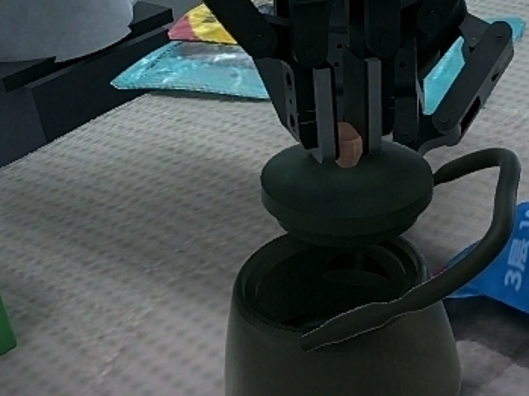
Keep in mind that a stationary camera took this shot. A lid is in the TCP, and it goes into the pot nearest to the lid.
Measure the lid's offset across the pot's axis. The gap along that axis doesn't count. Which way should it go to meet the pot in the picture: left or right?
Left
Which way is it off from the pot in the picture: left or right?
Right
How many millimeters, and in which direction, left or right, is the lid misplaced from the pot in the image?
10 mm, right
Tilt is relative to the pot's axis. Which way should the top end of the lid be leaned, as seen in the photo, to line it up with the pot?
Left
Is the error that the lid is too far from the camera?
Yes
